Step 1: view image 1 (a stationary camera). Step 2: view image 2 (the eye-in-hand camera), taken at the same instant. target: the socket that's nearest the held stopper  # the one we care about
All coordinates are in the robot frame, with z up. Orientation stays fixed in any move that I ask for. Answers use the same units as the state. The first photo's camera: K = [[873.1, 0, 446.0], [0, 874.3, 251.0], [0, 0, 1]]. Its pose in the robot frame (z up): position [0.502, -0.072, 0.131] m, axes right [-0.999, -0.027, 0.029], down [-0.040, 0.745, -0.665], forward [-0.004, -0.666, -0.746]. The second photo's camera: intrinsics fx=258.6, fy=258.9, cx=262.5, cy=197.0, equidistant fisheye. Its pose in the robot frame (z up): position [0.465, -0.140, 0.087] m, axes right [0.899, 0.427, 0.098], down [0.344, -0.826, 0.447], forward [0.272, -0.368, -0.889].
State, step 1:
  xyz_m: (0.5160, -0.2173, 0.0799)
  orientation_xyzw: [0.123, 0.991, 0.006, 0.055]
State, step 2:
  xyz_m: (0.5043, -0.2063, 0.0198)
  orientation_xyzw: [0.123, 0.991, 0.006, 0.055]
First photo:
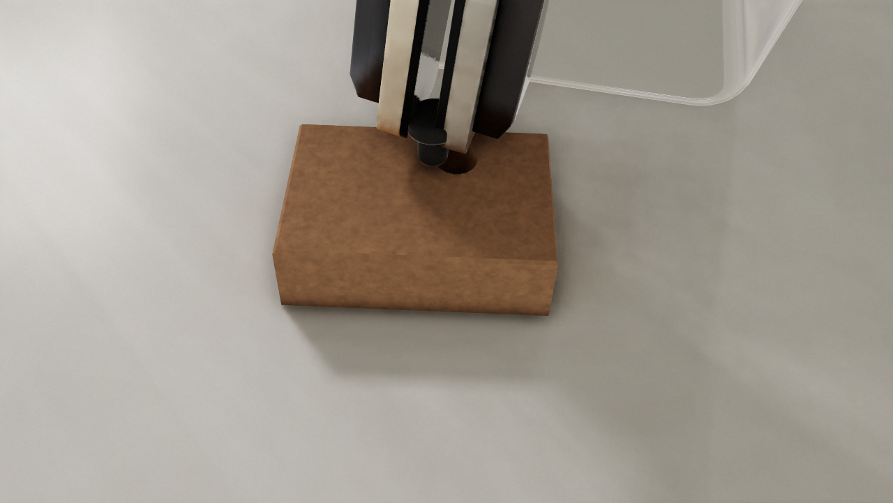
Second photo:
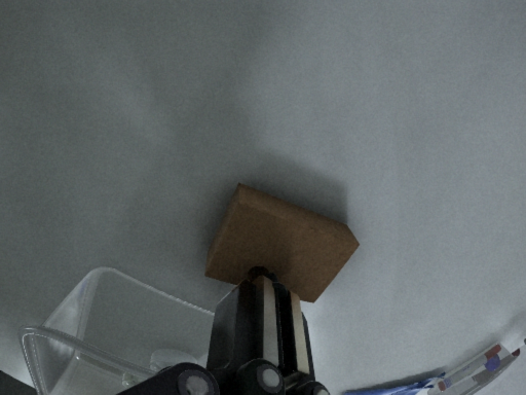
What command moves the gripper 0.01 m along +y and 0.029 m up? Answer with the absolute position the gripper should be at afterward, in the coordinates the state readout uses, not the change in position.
(0.5043, -0.1963, 0.0488)

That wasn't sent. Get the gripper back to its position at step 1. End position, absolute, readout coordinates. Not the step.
(0.5160, -0.2173, 0.0799)

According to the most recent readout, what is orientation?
[0.123, 0.991, 0.006, 0.055]
